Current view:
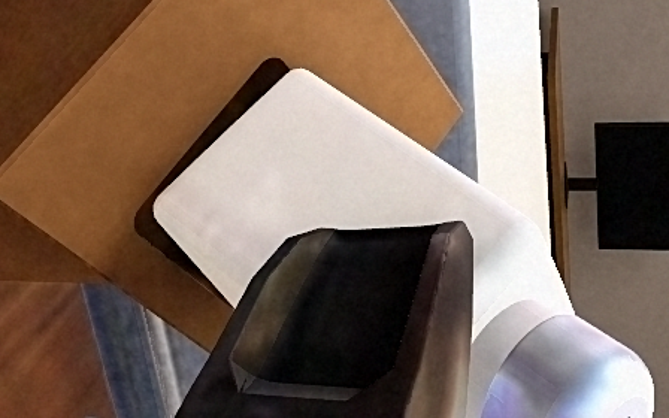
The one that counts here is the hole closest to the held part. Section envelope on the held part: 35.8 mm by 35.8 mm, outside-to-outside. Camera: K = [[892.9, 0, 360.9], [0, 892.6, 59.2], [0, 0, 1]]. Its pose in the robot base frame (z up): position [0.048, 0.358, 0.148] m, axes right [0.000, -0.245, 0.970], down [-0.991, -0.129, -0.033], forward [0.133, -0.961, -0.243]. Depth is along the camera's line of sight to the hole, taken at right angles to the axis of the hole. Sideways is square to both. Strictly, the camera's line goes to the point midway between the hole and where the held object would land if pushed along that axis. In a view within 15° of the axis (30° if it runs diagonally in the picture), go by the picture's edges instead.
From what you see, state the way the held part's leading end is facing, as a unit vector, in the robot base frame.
[0.39, -0.50, -0.78]
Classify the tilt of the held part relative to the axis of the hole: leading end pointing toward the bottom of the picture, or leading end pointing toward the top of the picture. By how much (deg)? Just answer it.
up, 3 deg
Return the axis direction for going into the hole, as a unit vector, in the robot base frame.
[0.34, -0.50, -0.80]
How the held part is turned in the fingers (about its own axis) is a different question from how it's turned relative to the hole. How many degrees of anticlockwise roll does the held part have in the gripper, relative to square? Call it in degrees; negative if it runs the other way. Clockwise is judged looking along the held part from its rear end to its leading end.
-4
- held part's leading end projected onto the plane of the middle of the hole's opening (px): (264, 188)
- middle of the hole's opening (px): (262, 193)
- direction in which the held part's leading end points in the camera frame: [-0.63, -0.30, 0.72]
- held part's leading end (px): (267, 190)
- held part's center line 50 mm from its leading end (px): (465, 334)
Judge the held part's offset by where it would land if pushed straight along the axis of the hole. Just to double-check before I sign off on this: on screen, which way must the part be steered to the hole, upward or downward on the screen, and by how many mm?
Downward, 1 mm
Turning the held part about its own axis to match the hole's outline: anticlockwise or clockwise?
anticlockwise
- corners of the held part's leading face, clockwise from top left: (142, 202), (294, 59), (368, 181), (241, 313)
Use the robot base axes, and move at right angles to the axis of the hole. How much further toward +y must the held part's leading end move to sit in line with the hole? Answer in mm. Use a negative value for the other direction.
0
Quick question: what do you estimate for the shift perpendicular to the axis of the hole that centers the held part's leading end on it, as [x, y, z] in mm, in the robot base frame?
[-0.8, 0.0, -0.3]
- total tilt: 3 deg
